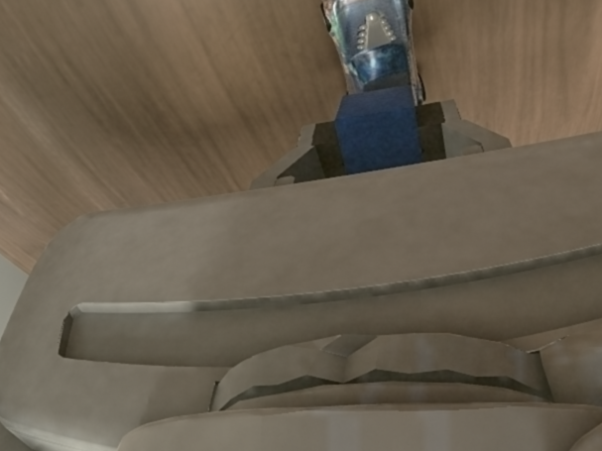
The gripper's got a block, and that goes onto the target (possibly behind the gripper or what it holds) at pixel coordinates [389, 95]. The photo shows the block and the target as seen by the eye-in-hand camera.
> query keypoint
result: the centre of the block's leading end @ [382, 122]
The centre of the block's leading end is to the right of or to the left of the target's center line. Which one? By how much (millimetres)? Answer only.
Left, 6 mm

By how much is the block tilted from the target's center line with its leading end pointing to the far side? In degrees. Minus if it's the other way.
27

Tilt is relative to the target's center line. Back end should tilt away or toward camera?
away

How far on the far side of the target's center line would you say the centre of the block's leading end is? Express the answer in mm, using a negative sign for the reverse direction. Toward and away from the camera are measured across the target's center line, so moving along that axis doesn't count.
-6

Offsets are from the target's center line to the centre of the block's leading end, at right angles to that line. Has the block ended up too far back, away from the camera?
No

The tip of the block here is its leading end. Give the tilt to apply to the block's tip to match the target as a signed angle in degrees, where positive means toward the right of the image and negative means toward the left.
-7°

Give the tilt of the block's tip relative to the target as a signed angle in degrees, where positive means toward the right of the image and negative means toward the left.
+7°

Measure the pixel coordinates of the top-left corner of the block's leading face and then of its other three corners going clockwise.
[341, 95], [411, 84], [421, 148], [355, 157]

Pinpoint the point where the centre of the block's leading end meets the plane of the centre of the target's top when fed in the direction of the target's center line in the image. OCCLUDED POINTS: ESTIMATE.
[370, 91]
